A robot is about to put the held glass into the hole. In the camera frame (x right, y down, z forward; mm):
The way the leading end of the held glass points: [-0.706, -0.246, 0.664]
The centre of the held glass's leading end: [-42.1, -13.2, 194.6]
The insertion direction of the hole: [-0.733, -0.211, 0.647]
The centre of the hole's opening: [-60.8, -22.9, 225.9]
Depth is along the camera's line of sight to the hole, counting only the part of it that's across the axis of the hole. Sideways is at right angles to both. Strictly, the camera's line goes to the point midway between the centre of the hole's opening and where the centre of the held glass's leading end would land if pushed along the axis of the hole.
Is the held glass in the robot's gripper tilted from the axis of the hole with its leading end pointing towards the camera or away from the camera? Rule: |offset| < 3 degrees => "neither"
neither
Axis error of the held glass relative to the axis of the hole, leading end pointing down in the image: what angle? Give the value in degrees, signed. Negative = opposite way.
-2
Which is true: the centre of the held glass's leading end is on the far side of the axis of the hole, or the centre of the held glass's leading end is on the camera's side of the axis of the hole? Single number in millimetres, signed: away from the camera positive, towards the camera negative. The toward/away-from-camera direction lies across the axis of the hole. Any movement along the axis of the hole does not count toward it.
-10.6
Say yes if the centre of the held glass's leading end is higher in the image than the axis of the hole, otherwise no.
No
